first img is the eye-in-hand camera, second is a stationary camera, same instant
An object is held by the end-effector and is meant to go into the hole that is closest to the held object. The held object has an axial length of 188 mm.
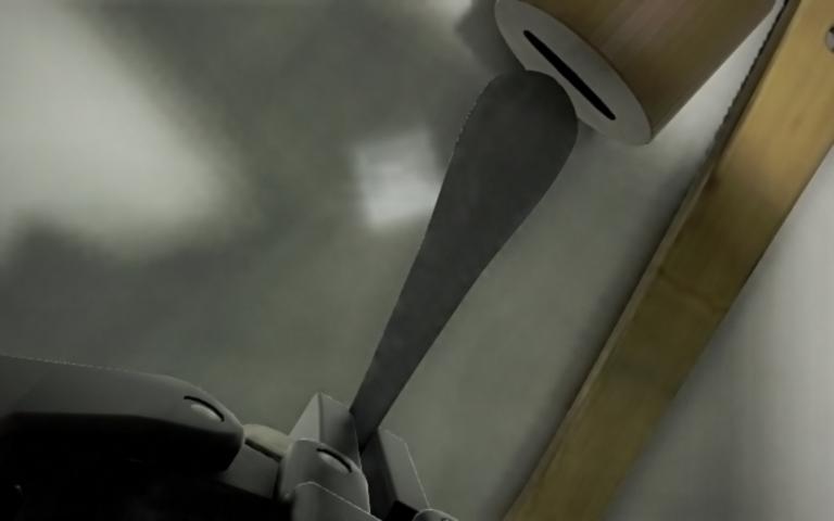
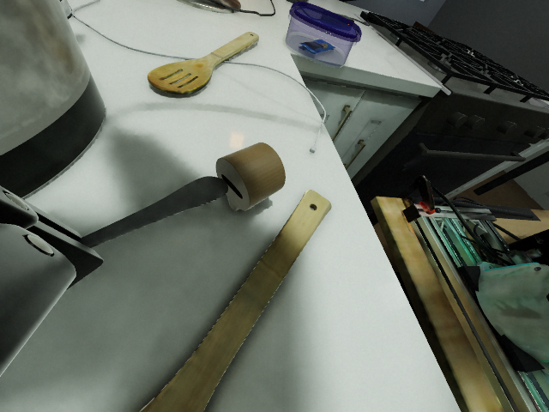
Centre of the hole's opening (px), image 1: (570, 75)
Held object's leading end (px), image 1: (551, 78)
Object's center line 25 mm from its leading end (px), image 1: (496, 177)
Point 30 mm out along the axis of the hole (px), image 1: (475, 178)
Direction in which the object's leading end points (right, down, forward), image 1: [0.48, -0.85, 0.24]
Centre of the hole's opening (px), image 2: (231, 185)
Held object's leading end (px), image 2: (223, 180)
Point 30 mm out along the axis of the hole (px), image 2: (195, 204)
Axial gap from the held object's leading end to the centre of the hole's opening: 5 mm
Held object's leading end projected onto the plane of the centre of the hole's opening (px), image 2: (229, 178)
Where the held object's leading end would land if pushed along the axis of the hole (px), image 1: (567, 60)
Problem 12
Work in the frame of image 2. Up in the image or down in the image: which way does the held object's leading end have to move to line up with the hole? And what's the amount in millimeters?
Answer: 6 mm down
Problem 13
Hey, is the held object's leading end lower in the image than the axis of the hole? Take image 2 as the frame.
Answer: No
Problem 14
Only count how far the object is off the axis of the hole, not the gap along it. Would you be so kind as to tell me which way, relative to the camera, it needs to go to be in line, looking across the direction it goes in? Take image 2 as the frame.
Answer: Away from the camera
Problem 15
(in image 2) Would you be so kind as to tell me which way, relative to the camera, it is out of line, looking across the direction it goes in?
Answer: Toward the camera
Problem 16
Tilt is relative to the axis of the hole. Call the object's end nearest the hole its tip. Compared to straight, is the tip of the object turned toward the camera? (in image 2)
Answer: No
